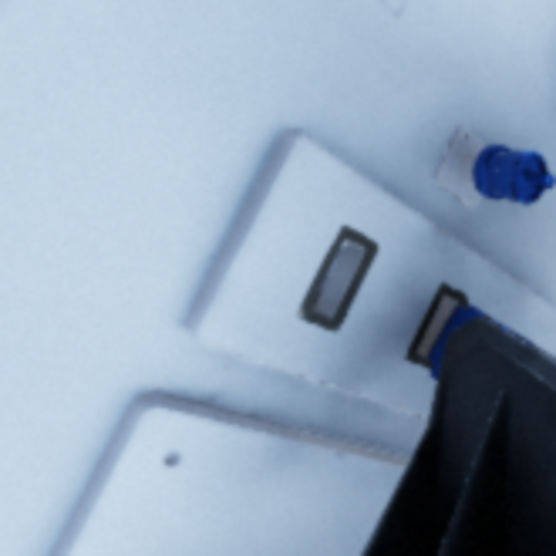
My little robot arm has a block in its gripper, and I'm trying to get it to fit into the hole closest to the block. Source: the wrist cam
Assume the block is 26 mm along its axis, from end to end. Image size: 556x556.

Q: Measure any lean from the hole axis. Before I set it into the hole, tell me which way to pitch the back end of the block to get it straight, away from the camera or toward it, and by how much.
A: Away from the camera by 14.7°
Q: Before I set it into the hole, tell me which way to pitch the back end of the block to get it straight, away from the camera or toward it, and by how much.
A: Away from the camera by 14.7°
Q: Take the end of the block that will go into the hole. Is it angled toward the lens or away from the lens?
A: Away from the lens
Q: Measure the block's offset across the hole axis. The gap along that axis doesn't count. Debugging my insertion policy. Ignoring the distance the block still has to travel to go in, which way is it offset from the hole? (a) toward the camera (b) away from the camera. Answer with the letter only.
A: a
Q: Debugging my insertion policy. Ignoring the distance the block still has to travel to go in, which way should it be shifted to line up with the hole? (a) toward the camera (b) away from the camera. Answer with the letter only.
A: b
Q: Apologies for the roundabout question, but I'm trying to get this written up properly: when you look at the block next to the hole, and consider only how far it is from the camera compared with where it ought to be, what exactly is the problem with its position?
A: It's too close to the camera
